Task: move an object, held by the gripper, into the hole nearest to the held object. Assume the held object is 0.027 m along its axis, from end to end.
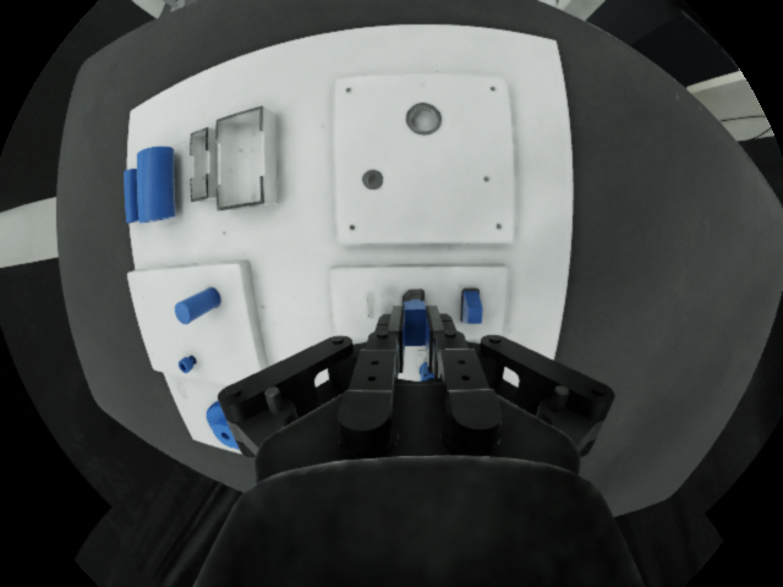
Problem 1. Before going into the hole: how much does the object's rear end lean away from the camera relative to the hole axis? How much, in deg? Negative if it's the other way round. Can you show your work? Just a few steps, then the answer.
If it were straight, the object would be seen about 21° from end-on
It's seen about 17° from end-on
Its rear end leans 21 - 17 = 4° towards the camera, so its leading end points away from the camera
=> -4
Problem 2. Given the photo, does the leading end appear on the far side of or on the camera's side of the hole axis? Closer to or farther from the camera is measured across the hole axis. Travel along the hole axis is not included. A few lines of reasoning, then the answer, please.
Leading end at (414, 312), hole at (413, 306)
Gap along the axis ≈ 5.4 mm
Pushed straight in, it lands at (414, 309)
Its miss has a component of 3.6 px away from the camera
Scale that way ≈ 1.46 px/mm
Offset = 3.6 / 1.46 = 2.5 mm
=> far side
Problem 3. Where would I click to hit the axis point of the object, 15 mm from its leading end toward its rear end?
(414, 320)
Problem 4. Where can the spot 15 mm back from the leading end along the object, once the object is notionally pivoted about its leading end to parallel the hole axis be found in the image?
(414, 322)
